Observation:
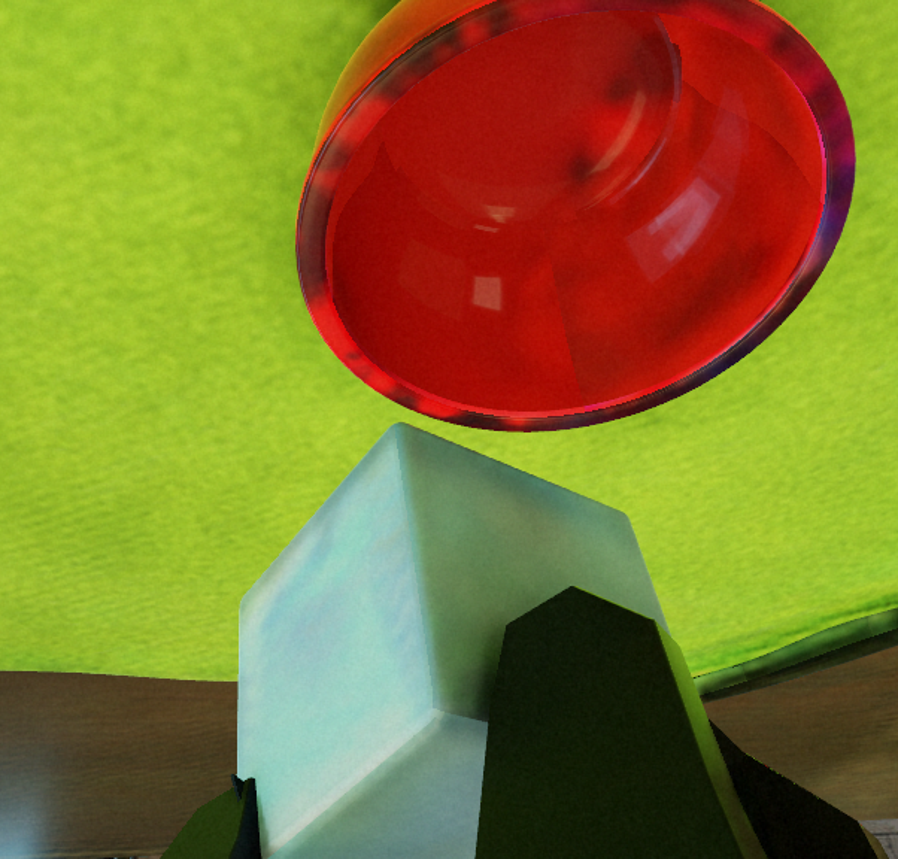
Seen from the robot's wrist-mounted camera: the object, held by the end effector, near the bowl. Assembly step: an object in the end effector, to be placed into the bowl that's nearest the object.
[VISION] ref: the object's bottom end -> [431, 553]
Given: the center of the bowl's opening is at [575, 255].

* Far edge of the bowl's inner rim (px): [590, 413]
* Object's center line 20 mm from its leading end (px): [469, 784]
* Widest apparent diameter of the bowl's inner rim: 516 px
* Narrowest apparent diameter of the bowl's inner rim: 385 px
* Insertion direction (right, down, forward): [-0.11, -0.76, 0.64]
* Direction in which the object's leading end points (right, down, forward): [-0.14, -0.70, 0.70]
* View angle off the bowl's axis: 42°
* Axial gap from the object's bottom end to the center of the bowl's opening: 19 mm

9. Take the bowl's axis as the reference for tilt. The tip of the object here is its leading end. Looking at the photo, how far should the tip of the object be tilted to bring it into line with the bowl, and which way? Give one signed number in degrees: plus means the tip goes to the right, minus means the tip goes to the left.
2°

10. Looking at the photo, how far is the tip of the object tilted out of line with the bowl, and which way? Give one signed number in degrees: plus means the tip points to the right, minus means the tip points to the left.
-2°

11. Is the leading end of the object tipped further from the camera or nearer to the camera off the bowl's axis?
Further

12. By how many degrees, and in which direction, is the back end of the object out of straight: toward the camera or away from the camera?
5°, toward the camera

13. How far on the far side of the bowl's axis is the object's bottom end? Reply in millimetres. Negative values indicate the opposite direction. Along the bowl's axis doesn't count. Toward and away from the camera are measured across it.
12

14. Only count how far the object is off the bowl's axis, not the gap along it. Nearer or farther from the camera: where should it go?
nearer
